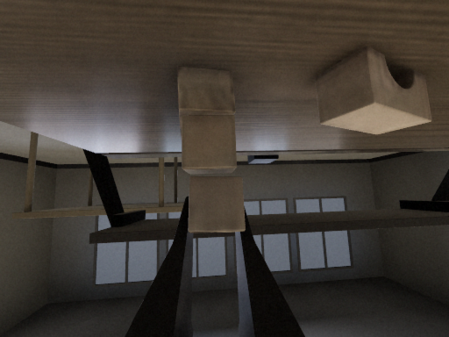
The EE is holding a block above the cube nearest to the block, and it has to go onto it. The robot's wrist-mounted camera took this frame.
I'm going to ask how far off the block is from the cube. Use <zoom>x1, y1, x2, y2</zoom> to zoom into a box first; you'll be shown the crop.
<zoom>150, 150, 250, 250</zoom>
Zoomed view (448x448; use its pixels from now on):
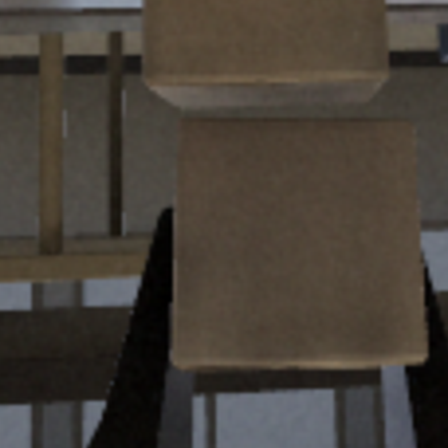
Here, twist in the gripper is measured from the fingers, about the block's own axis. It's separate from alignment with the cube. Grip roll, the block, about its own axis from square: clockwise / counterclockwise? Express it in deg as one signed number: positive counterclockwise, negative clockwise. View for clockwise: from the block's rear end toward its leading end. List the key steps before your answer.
Across its leading end, its midline runs from [179, 145] to [392, 147]
Square in the fingers, that would run from [180, 147] to [394, 145]
So it's rolled about 6° clockwise
So: -6
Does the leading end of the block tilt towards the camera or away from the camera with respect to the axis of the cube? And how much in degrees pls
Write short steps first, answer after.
If it were straight, the block would be seen about 87° from end-on
It's seen about 76° from end-on
Its rear end leans 87 - 76 = 11° towards the camera, so its leading end points away from the camera
So: 11 deg away
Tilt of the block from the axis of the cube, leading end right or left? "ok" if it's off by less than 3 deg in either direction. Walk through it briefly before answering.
Leading end at [287, 146]
20 mm back along its center line: [288, 296]
If it were straight, that would be at [292, 295]
The difference has a component of 3.4 px left
At about 7.59 px/mm, that's 3.4 / 7.59 = 0.4 mm
Its rear end leans asin(0.4 / 20) = 1° that way, so its leading end points right
So: ok
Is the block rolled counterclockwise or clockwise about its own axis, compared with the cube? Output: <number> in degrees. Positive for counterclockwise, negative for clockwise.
-5
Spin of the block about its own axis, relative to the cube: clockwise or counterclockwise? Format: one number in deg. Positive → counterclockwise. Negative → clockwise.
-5
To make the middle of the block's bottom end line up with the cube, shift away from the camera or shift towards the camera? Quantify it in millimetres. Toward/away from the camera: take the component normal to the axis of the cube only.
Hard to tell from this view: somewhere between 19.0 mm towards and 0.0 mm. I'd look again from closer, or from another side.
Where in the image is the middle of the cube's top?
[270, 97]
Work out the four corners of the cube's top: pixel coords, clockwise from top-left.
[141, 86], [393, 79], [370, 105], [172, 111]
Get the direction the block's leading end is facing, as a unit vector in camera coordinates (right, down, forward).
[-0.02, -0.95, 0.31]
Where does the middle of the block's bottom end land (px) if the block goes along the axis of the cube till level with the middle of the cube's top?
[286, 100]
